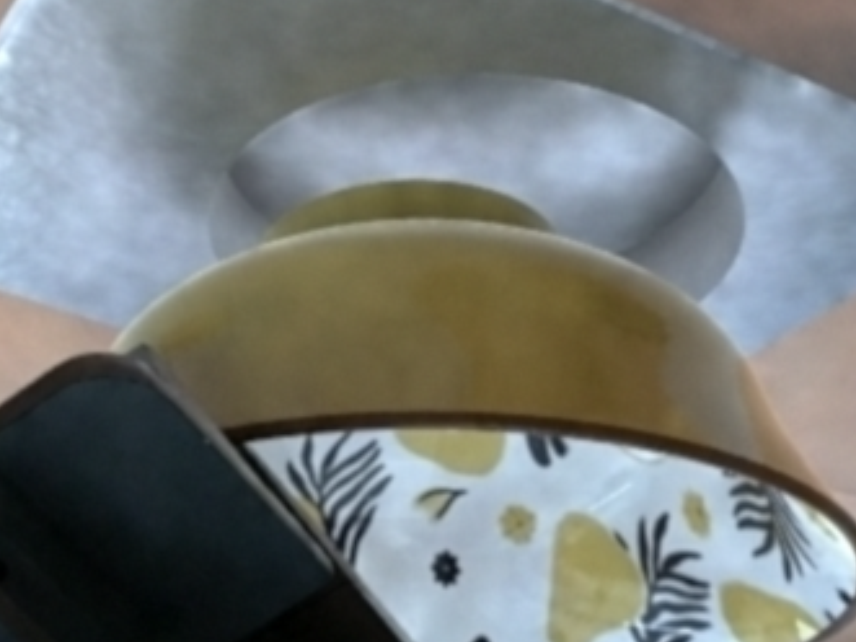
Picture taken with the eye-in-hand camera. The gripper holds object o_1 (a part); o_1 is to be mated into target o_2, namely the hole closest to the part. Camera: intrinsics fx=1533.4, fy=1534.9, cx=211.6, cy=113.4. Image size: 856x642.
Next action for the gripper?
Swing the part's tail end 2 deg left, pivoting on its leading end. Shift the part 9.9 mm right. Then guide it straight in.

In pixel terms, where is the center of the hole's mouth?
(469, 240)

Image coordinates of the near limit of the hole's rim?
(472, 72)

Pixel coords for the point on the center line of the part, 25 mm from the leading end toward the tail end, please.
(415, 401)

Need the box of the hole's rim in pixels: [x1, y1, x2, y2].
[207, 73, 745, 366]

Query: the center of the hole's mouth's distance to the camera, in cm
25.6 cm

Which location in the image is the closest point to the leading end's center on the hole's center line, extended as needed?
(470, 261)

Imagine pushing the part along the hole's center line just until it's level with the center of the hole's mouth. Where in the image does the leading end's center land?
(408, 238)

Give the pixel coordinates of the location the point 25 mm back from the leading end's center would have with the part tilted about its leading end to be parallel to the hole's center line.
(407, 398)
